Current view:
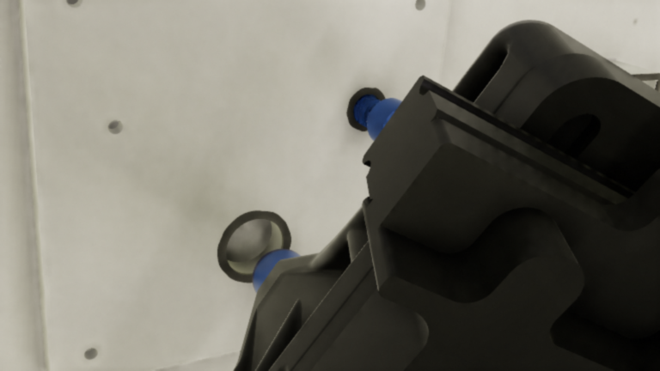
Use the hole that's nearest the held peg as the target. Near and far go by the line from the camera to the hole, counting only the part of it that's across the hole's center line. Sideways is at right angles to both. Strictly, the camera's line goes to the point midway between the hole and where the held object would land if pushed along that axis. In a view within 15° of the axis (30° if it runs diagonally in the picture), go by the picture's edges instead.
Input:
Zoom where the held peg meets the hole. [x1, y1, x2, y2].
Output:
[200, 210, 350, 360]
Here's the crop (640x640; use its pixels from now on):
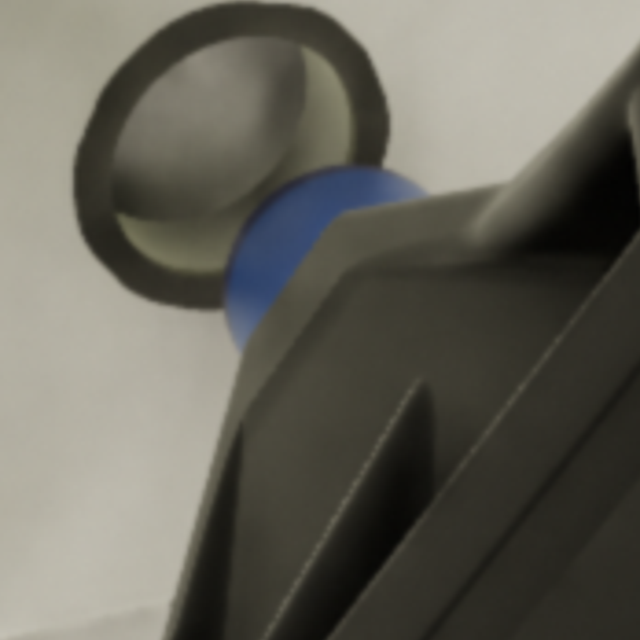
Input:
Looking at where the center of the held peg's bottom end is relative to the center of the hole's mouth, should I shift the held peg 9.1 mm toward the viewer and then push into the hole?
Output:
Not yet. Tilt the held peg's back end 18° away from the viewer, pivoting on its leading end. Then make that move, and push it straight in.
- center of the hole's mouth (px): (235, 158)
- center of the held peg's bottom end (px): (343, 283)
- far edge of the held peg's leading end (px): (420, 369)
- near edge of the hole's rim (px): (160, 75)
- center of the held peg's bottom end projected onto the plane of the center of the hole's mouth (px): (307, 244)
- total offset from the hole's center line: 9.1 mm
